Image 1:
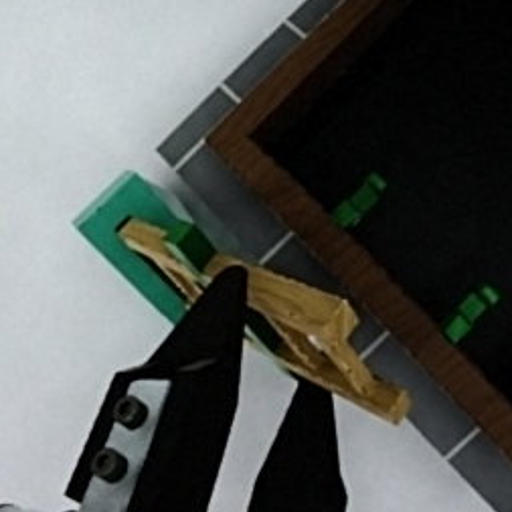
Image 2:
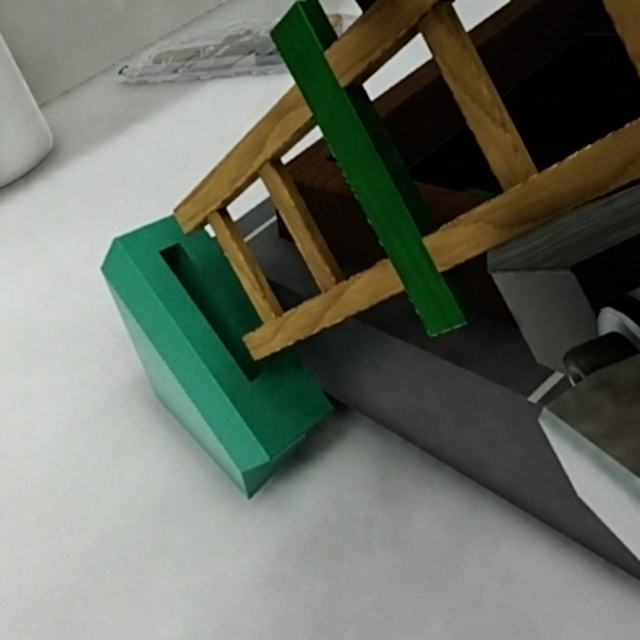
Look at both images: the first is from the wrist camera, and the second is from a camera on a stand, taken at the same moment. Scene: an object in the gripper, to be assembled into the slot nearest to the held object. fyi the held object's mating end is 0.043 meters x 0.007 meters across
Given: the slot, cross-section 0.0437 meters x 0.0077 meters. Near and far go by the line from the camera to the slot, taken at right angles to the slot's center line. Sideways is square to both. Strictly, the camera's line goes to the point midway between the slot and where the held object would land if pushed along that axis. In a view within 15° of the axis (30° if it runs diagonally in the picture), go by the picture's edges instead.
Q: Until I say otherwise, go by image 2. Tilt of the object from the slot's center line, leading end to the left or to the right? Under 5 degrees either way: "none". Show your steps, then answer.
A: Leading end at (222, 283)
50 mm back along its center line: (400, 154)
If it were straight, that would be at (358, 123)
The difference has a component of 52.1 px to the right
At about 5.82 px/mm, that's 52.1 / 5.82 = 9.0 mm
Its back end leans asin(9.0 / 50) = 10° that way, so its leading end points to the left
=> Left
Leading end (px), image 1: (164, 268)
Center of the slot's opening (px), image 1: (163, 264)
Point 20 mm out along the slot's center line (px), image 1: (182, 279)
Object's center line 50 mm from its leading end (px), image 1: (257, 315)
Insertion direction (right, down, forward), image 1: [-0.35, -0.06, 0.94]
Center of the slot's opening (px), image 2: (213, 310)
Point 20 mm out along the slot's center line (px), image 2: (251, 269)
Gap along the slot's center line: 10.5 mm
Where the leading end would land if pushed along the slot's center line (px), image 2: (204, 303)
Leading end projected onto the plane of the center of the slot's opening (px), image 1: (155, 261)
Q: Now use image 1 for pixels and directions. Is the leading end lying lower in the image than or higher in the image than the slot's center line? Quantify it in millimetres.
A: Higher, 1.4 mm
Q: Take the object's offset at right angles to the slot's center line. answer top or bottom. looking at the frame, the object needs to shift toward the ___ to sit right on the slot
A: bottom
